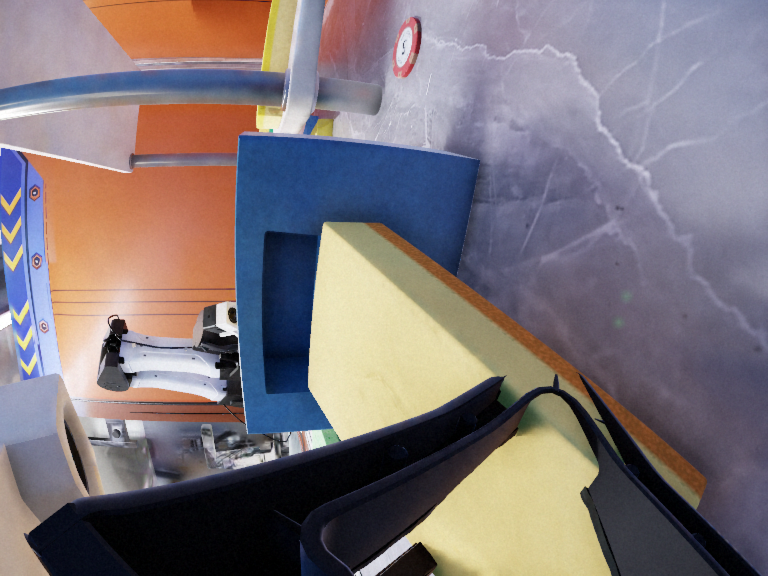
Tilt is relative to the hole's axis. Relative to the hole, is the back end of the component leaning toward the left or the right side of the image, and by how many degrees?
Toward the right side, 13 degrees
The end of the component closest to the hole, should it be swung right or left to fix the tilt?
It should be swung right.
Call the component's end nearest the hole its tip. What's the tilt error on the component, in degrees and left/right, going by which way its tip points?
13° left
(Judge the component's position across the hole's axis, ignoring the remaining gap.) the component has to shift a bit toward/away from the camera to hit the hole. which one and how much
away, 3 mm
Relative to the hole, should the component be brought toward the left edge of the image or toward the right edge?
It should be brought toward the left edge.
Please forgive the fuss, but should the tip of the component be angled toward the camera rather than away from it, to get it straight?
No
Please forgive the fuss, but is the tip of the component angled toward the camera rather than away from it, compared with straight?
Yes
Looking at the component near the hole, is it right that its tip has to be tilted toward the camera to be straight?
No
